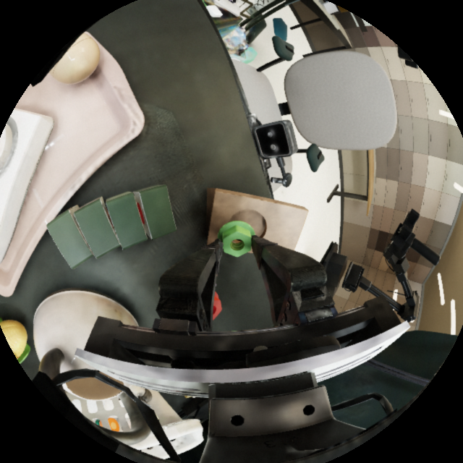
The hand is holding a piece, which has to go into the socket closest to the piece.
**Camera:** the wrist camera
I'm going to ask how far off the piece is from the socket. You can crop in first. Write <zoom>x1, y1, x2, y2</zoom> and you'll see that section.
<zoom>180, 170, 290, 280</zoom>
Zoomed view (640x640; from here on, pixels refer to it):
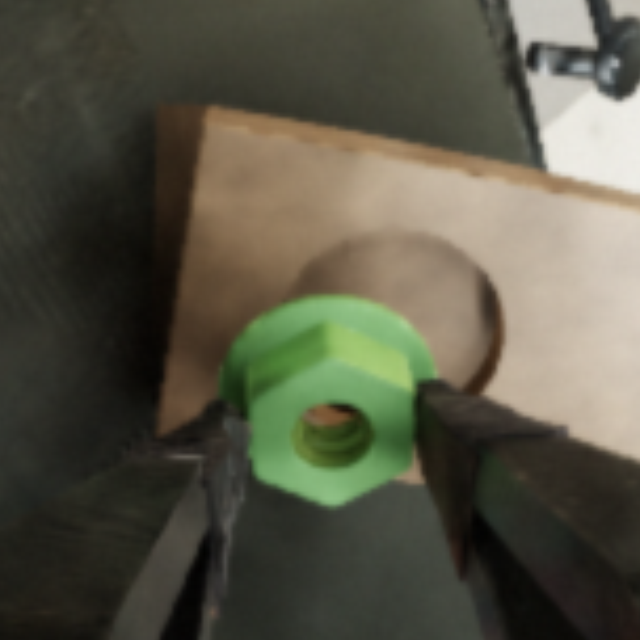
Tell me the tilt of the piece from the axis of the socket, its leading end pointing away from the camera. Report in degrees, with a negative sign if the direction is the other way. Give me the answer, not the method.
-7
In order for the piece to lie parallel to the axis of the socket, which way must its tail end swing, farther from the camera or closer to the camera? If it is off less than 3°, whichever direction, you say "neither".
Closer
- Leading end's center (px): (327, 388)
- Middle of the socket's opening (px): (391, 339)
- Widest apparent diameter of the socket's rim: 230 px
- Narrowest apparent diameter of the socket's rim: 208 px
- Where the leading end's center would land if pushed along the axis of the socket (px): (323, 346)
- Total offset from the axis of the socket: 11.7 mm
